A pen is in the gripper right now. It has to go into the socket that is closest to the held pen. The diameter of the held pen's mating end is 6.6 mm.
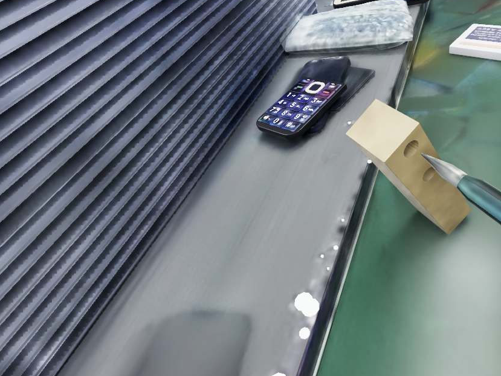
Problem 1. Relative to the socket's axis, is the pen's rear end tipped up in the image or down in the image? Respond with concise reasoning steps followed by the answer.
Leading end at x=421, y=153
30 mm back along its center line: x=478, y=192
If it were straight, that would be at x=477, y=189
The difference has a component of 2.2 px down in the image
At about 2.71 px/mm, that's 2.2 / 2.71 = 0.8 mm
Its rear end leans asin(0.8 / 30) = 2° that way, so its leading end points up in the image
So: Down
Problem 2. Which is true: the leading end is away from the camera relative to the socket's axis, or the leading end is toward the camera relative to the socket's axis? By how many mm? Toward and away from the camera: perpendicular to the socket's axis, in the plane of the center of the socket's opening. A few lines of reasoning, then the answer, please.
Leading end at x=421, y=153, socket at x=411, y=149
Gap along the axis ≈ 3.9 mm
Pushed straight in, it lands at x=415, y=149
Its miss has a component of 4.0 px away from the camera
Scale that way ≈ 1.31 px/mm
Offset = 4.0 / 1.31 = 3.1 mm
So: Away, 3.1 mm
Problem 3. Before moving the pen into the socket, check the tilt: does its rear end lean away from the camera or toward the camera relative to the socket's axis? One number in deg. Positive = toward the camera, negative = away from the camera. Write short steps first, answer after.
If it were straight, the pen would be seen about 56° from end-on
It's seen about 61° from end-on
Its rear end leans 61 - 56 = 5° away from the camera, so its leading end points toward the camera
So: -5
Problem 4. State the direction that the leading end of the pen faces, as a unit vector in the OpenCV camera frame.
[-0.56, -0.58, 0.60]
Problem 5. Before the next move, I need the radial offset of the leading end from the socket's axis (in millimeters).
3.1 mm
